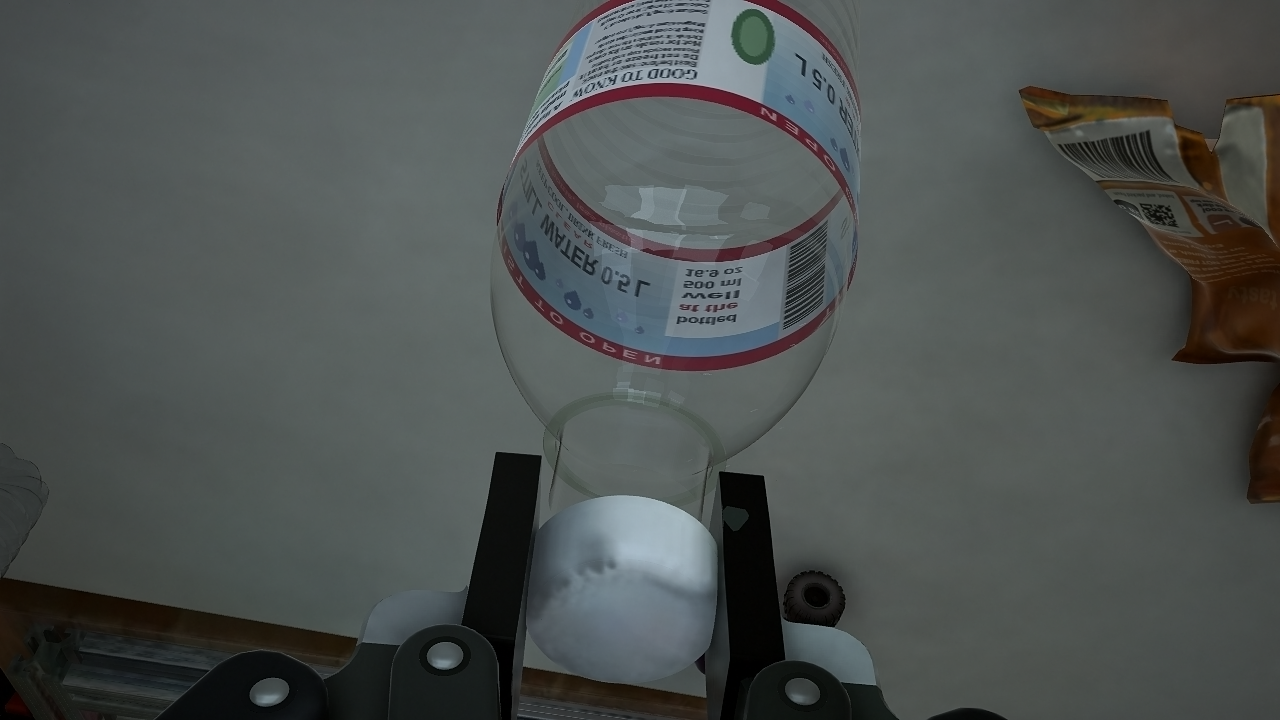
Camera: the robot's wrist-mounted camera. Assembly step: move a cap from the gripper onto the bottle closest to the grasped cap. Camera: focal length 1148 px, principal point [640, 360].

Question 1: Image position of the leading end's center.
[624, 563]
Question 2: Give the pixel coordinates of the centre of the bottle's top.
[624, 511]
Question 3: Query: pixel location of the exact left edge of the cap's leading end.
[527, 554]
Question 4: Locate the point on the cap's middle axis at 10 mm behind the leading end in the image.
[622, 616]
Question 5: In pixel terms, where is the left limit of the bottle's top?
[547, 498]
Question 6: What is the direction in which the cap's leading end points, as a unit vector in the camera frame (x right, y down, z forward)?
[0.01, -0.60, 0.80]
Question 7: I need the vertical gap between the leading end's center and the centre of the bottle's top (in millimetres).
4.3
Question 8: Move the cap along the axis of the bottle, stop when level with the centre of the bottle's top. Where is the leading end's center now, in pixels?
[628, 539]
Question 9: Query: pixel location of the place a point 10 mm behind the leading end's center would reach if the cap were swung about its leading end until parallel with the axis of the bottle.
[614, 624]
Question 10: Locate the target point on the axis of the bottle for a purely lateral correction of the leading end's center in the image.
[620, 535]
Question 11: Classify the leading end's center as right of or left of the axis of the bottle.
right
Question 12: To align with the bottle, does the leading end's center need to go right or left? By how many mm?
1.2 mm left
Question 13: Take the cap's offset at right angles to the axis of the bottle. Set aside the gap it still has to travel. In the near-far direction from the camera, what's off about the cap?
It's too far from the camera.
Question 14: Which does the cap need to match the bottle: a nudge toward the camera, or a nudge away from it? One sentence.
It needs a nudge toward the camera.
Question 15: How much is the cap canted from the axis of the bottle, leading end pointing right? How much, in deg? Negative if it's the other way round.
-5
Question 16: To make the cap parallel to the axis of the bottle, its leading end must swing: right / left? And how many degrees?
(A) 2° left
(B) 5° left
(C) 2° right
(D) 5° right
D
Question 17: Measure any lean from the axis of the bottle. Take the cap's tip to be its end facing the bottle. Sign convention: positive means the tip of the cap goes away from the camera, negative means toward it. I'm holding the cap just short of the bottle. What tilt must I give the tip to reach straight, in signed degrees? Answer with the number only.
-12
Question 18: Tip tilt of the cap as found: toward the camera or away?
As found, the tip is tilted 12° away from the camera.
